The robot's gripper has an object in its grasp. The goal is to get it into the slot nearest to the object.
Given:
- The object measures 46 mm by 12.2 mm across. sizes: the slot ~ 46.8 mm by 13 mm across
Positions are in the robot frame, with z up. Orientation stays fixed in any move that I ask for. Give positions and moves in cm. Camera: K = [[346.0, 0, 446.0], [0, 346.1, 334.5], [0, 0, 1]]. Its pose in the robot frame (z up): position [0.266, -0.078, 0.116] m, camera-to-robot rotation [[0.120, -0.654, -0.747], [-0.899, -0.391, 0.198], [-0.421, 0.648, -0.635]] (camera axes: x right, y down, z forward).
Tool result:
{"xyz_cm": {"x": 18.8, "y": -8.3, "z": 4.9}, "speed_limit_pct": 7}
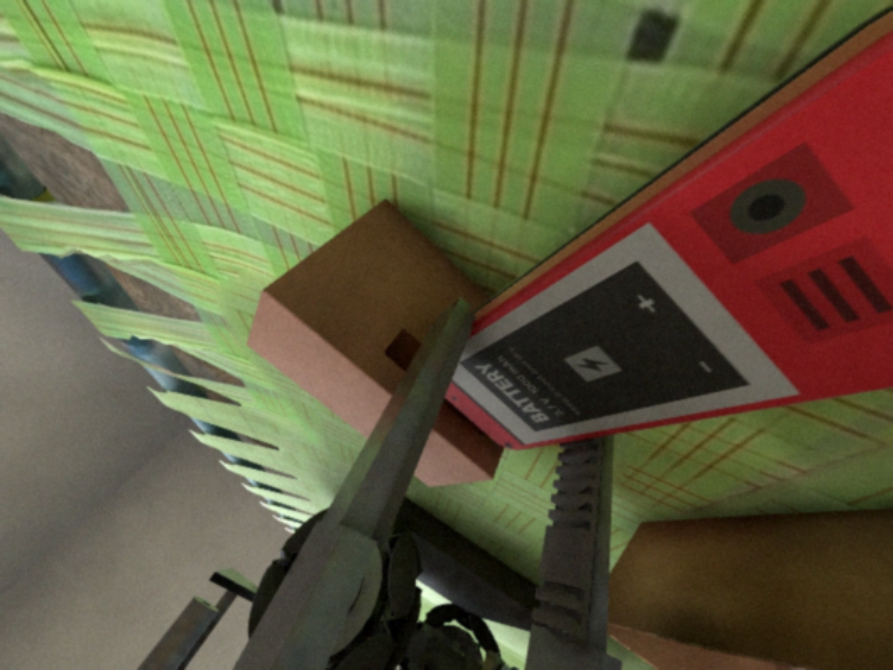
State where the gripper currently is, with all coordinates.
{"x": 18.8, "y": -8.3, "z": 4.9}
